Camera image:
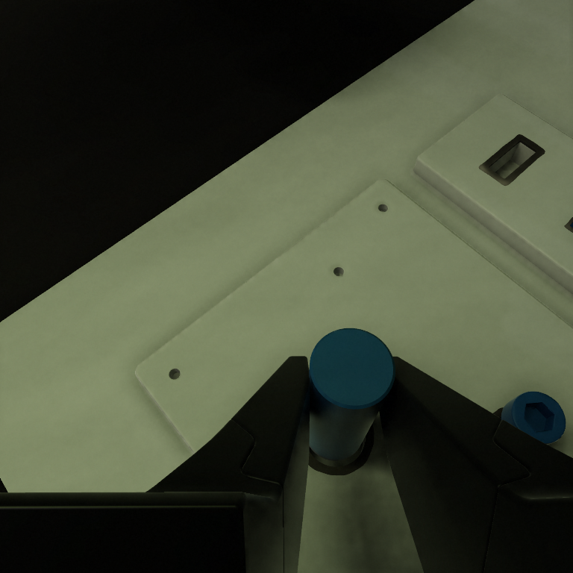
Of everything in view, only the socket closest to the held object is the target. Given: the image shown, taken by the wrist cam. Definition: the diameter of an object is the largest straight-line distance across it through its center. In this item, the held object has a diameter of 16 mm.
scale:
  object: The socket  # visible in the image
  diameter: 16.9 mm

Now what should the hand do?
Swing the held object's top 3° down in the image, pivoting on its bottom. Shift the held object 1 mm right. Then guide it straight in.

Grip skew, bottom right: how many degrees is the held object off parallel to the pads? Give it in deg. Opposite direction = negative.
0

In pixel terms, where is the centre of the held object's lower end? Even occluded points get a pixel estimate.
(333, 430)

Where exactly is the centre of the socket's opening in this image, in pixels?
(335, 434)

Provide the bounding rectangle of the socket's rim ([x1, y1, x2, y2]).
[305, 404, 365, 466]

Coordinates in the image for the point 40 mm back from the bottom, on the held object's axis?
(347, 382)

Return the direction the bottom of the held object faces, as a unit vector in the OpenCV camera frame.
[0.01, 0.50, 0.86]

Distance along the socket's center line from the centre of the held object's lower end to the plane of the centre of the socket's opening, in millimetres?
Hard to tell when looking along the axis: roughly 0 to 16 mm. A look from the side would help.

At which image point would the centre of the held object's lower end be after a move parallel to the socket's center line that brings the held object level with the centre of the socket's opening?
(332, 433)

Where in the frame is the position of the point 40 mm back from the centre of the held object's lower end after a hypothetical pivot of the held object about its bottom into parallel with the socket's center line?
(344, 393)

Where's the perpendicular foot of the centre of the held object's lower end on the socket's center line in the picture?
(335, 431)
